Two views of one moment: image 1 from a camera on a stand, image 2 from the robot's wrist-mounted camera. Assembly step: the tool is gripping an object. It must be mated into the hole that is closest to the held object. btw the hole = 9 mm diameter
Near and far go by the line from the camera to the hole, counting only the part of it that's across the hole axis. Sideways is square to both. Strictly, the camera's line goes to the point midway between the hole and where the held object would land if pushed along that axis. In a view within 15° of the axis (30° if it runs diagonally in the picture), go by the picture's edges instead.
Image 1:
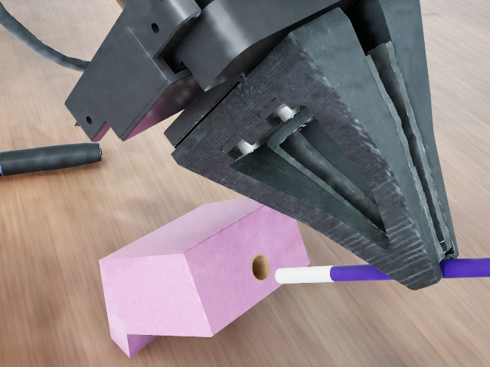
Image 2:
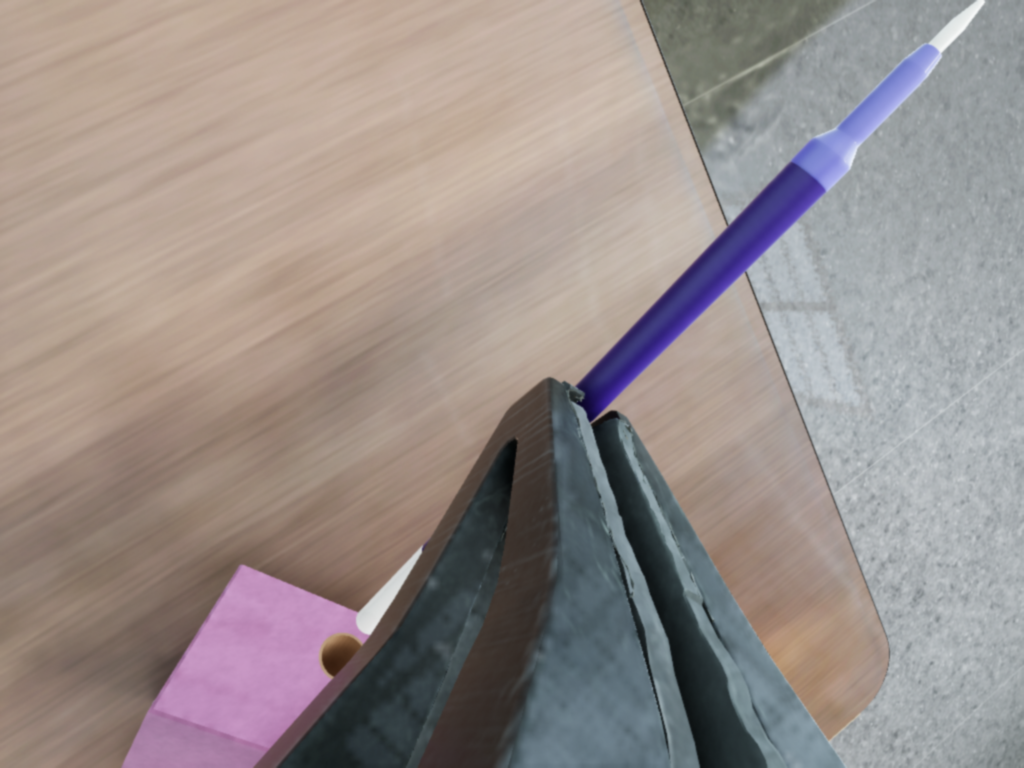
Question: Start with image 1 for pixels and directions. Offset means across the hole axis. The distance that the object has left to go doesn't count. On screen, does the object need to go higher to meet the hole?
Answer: Yes
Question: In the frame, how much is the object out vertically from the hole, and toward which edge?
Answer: 3.3 mm, toward the bottom edge
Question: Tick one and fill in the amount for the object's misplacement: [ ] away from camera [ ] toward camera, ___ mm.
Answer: Away from camera, 0.6 mm
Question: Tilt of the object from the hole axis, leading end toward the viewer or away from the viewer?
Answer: away
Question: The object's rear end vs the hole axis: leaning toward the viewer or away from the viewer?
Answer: toward
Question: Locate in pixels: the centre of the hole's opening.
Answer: (260, 267)
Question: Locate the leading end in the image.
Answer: (280, 275)
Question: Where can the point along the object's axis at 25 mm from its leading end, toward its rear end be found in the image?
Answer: (332, 273)
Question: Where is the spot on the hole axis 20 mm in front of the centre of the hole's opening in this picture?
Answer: (303, 265)
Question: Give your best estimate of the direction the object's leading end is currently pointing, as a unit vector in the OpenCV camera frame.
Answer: [-0.65, 0.12, 0.75]
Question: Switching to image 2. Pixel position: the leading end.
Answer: (368, 621)
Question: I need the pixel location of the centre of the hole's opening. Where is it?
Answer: (343, 656)
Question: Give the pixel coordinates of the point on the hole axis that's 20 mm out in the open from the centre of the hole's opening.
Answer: (383, 603)
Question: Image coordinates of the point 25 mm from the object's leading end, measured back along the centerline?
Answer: (431, 557)
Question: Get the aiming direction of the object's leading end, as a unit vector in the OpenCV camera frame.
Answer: [-0.59, 0.67, 0.45]
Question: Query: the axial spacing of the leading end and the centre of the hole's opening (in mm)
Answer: 8.8
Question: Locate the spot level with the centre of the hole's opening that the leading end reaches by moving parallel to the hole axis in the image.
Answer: (351, 643)
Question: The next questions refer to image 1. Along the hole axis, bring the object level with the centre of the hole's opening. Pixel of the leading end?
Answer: (262, 276)
